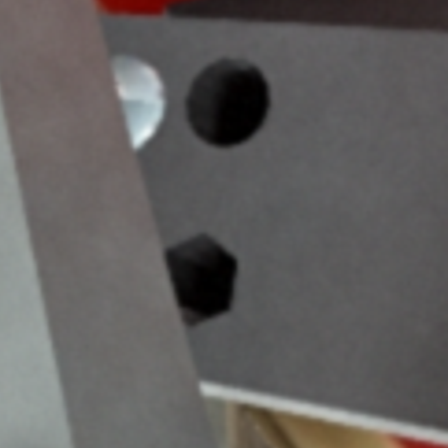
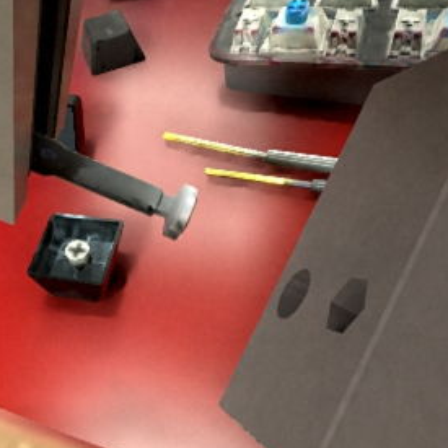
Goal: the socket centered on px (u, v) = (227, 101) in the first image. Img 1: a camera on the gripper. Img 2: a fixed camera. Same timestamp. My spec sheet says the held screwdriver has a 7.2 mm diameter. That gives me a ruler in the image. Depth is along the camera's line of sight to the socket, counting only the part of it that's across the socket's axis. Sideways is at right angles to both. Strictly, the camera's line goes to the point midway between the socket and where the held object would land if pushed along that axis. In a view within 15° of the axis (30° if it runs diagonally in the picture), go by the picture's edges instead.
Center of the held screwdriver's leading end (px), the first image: [126, 108]
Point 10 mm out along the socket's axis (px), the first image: [173, 68]
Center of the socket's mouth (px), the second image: [293, 293]
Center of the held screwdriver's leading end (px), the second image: [188, 215]
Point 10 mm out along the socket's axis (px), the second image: [231, 261]
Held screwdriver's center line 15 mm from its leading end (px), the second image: [77, 169]
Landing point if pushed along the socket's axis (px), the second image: [317, 284]
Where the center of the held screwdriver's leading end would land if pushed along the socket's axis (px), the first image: [236, 170]
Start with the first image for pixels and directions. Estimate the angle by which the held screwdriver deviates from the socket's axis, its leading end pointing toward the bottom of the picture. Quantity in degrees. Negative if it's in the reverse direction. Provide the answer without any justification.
1
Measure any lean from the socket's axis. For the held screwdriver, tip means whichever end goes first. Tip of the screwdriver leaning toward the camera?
Yes
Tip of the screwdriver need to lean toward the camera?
No
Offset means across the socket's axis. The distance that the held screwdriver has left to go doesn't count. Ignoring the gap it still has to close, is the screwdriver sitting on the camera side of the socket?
Yes
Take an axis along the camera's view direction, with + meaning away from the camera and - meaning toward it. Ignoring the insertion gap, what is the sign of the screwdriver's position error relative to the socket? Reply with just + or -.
-
